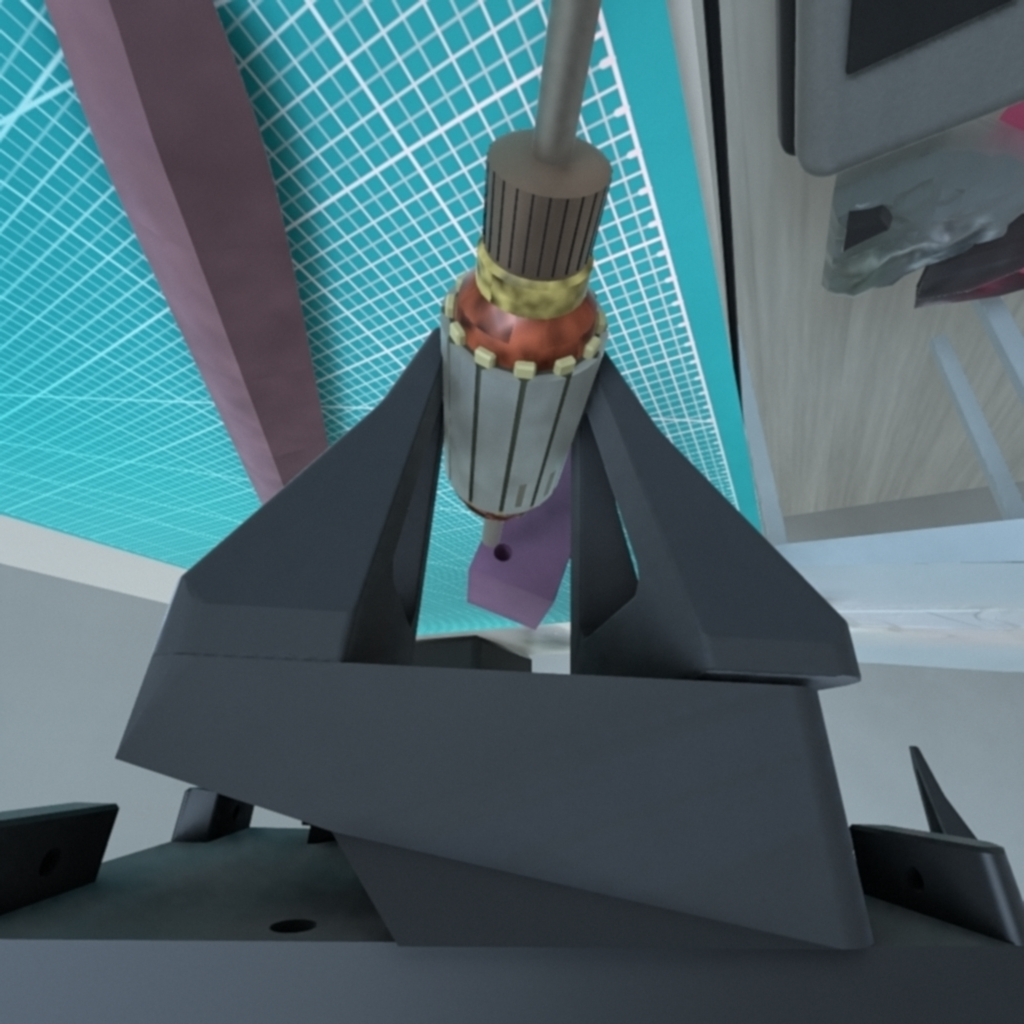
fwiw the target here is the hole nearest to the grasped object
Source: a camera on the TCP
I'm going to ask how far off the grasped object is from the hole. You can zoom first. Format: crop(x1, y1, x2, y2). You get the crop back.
crop(440, 480, 540, 580)
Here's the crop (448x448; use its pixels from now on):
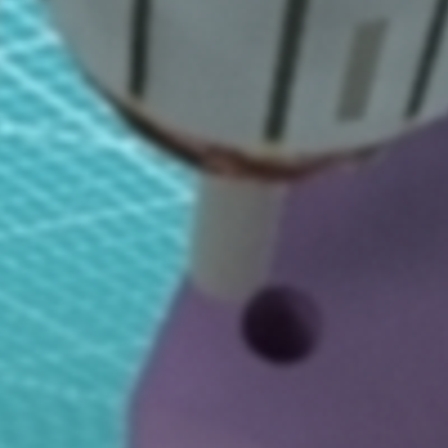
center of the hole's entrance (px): (281, 325)
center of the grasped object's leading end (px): (227, 267)
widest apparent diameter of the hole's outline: 86 px
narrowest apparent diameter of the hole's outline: 79 px
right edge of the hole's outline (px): (324, 333)
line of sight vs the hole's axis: 21°
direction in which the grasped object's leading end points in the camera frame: [-0.10, 0.47, 0.87]
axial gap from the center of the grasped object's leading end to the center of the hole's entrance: 12 mm
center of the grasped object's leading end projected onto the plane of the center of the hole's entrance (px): (219, 319)
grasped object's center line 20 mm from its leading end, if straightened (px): (242, 164)
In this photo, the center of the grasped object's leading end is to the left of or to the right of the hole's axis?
left
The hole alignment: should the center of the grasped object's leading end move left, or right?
right
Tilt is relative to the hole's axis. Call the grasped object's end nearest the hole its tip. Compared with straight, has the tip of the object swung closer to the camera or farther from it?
closer
